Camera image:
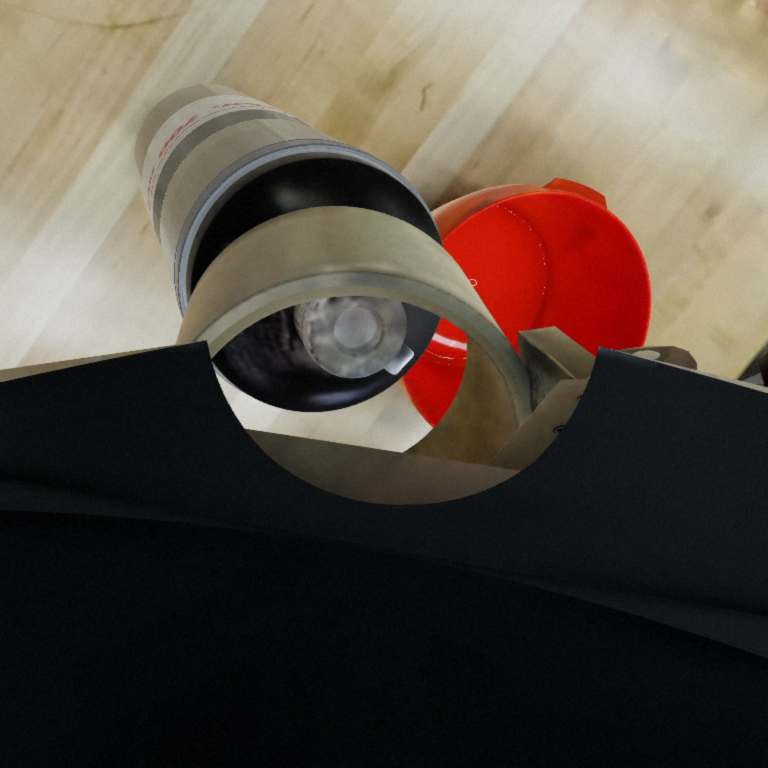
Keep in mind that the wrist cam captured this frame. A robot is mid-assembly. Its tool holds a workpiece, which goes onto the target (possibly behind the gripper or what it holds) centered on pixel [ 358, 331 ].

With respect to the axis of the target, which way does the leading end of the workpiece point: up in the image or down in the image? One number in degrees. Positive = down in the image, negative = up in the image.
-1.0
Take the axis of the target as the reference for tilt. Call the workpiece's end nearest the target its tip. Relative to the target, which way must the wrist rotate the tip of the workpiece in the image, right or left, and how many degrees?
Left, 10.8 degrees
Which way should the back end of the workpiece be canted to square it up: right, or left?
It should be canted right.
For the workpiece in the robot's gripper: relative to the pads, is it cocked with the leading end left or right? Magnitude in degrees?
left, 2.2°
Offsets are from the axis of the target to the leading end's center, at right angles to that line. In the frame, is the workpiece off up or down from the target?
down
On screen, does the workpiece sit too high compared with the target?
No
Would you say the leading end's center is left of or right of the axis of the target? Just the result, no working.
left
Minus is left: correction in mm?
8 mm
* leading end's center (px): (335,355)
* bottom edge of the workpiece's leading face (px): (338,487)
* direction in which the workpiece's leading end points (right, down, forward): [-0.11, -0.40, 0.91]
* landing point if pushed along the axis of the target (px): (323,338)
